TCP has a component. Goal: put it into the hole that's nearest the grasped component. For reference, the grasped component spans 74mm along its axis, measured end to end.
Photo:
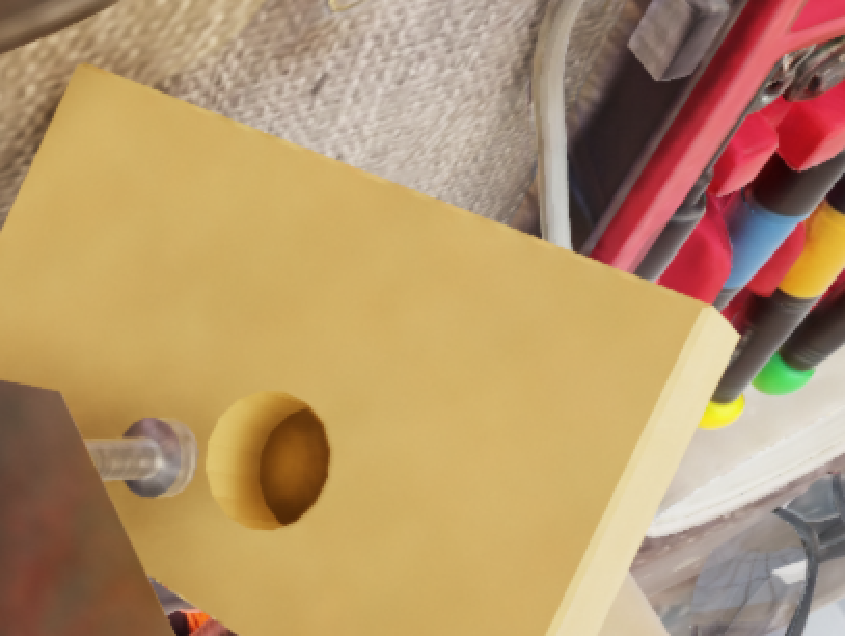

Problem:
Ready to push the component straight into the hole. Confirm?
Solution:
No. Tilt the component's rear end 8° toward the top of the picture and 4° nearer to the camera, pivoting on its leading end. Shift the component 6.4 mm nearer to the camera. Then slide it straight in.
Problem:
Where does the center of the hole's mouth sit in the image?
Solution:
(267, 460)
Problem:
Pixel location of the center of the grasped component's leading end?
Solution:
(172, 456)
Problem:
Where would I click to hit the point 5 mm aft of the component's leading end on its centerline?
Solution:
(140, 458)
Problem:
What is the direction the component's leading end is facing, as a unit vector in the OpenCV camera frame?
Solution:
[0.62, 0.10, 0.78]
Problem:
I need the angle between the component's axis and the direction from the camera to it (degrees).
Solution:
34
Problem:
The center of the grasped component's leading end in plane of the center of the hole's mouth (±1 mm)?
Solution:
No
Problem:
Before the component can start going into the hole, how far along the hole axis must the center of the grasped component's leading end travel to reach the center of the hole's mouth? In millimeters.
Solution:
6.2 mm
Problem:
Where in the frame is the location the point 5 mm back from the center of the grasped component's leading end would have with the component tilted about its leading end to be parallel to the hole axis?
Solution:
(145, 451)
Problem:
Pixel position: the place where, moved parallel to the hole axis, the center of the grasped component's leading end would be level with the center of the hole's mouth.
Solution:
(203, 463)
